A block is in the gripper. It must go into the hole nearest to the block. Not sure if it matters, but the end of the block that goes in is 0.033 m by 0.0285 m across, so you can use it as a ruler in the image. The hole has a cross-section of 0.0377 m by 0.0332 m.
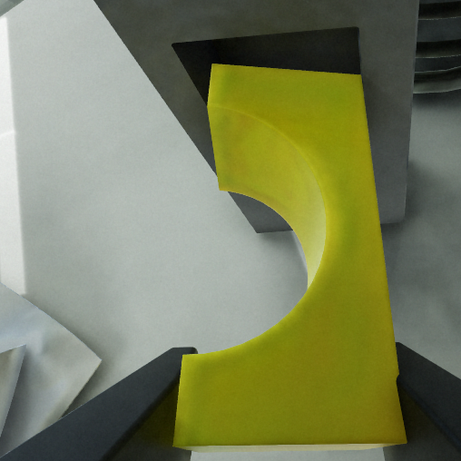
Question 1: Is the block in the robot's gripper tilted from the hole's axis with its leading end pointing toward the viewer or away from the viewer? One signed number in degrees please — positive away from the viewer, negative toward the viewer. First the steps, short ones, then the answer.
Leading end at [284, 117]
50 mm back along its center line: [284, 367]
If it were straight, that would be at [285, 369]
The difference has a component of 1.8 px toward the viewer
At about 0.65 px/mm, that's 1.8 / 0.65 = 2.8 mm
Its back end leans asin(2.8 / 50) = 3° that way, so its leading end points away from the viewer
Answer: 3
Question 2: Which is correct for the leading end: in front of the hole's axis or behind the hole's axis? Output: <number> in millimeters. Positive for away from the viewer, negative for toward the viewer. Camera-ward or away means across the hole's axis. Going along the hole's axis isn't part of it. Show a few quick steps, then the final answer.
Leading end at [284, 117], hole at [282, 95]
Gap along the axis ≈ 1.3 mm
Pushed straight in, it lands at [284, 111]
Its miss has a component of 16.4 px away from the viewer
Scale that way ≈ 2.75 px/mm
Offset = 16.4 / 2.75 = 6.0 mm
Answer: 6.0
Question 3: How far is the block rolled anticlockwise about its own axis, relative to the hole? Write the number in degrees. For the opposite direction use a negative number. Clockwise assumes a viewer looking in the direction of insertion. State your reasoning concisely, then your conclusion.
Across its leading end, its midline runs from [217, 114] to [349, 119]
Matched to the hole, that would run from [220, 124] to [350, 109]
So it's rolled about 14° clockwise
Answer: -14
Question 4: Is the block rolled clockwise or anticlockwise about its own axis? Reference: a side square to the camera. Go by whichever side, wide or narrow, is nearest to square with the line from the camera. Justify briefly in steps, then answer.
Across its leading end, its midline runs from [217, 114] to [349, 119]
Square to the camera, that would run from [217, 117] to [349, 117]
So it's rolled about 3° clockwise
Answer: Clockwise
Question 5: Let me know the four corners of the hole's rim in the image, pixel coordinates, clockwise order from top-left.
[170, 44], [358, 19], [367, 134], [230, 148]
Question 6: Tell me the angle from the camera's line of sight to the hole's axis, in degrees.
54
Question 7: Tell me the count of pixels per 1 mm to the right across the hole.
4.8
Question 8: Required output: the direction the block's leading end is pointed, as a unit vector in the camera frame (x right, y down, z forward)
[-0.02, -0.84, 0.54]
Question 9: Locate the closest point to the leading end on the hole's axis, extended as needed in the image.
[282, 100]
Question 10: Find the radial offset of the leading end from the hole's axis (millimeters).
6.0
